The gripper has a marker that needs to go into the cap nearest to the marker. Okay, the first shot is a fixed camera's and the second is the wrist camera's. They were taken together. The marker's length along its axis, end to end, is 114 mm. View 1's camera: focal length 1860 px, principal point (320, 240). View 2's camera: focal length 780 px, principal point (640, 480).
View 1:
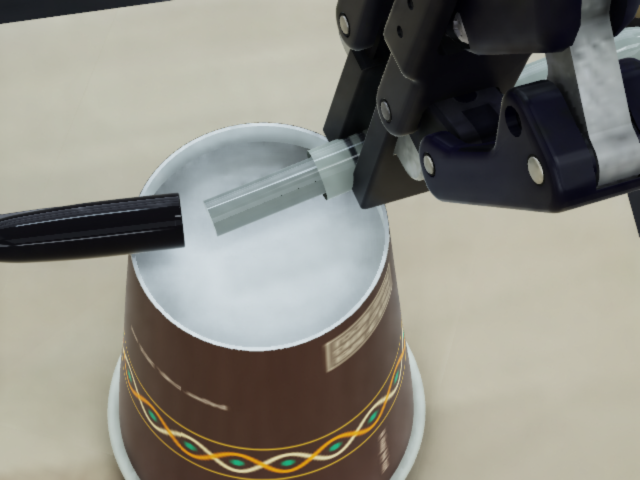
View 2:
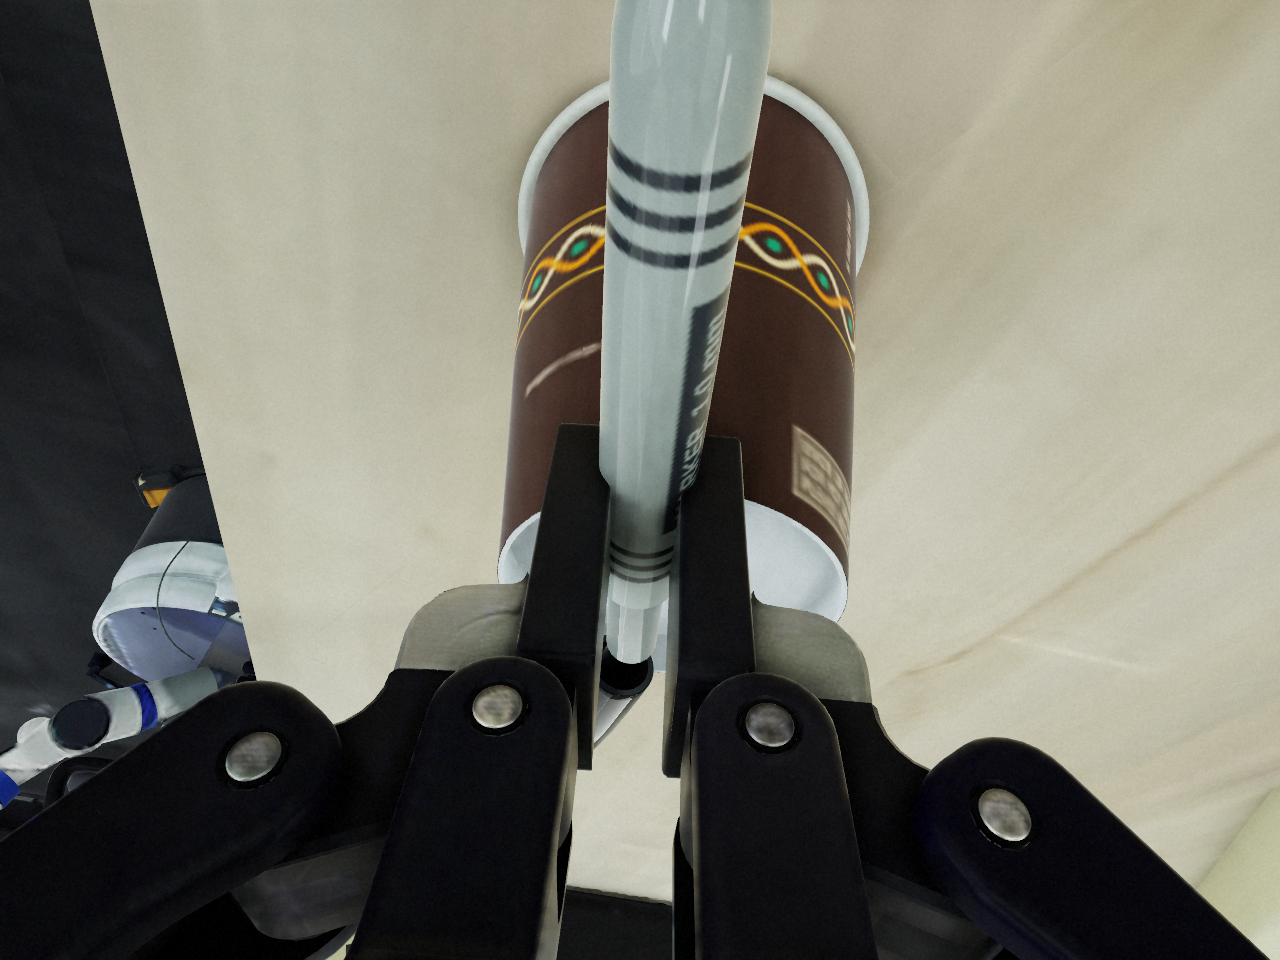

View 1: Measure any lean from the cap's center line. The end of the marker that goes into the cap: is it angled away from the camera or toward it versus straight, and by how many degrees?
Toward the camera, 2°

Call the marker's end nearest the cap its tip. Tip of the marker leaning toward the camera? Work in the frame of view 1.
Yes

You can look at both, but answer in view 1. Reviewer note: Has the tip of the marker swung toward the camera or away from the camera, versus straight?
The tip has swung 2° toward the camera.

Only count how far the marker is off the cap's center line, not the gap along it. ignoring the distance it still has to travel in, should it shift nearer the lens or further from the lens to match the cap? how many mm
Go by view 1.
nearer the lens, 2 mm

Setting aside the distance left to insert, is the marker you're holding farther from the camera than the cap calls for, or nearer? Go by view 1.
Farther

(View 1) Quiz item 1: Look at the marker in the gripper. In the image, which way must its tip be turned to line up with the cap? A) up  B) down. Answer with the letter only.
A
